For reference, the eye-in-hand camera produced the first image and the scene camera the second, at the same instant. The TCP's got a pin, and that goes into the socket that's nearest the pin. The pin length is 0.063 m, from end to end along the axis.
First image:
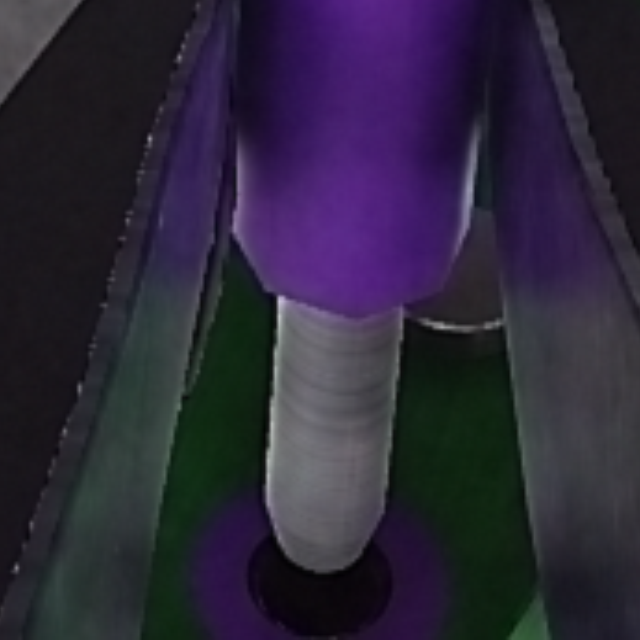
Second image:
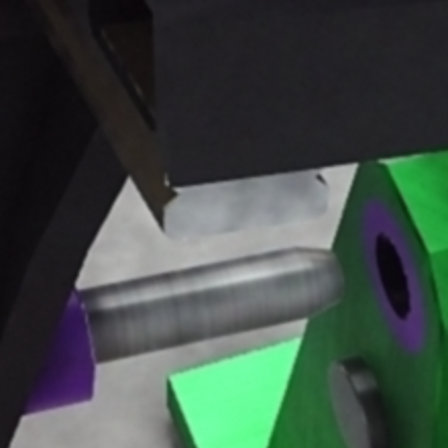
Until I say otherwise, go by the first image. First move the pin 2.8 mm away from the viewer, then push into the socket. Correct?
No. Swing the pin's rear end 6° away from the viewer, pivoting on its leading end. Then make that move, and guide it straight in.
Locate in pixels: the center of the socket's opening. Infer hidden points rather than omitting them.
(319, 579)
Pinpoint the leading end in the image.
(321, 536)
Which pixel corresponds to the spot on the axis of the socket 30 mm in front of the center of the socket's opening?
(345, 236)
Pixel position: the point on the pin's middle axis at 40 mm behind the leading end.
(359, 97)
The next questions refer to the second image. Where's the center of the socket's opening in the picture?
(393, 276)
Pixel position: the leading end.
(335, 275)
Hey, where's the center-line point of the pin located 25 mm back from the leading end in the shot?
(113, 321)
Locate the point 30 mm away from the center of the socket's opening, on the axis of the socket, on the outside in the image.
(136, 355)
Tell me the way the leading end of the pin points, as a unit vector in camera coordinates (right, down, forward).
[0.89, -0.23, 0.39]
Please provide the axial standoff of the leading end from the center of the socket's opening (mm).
6.9 mm
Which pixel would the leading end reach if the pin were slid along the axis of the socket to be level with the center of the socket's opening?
(393, 257)
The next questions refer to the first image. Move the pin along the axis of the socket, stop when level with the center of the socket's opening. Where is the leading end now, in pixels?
(316, 612)
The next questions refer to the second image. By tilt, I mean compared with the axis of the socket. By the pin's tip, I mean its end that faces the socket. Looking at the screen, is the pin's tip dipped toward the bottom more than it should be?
Yes
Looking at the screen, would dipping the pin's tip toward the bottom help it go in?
No
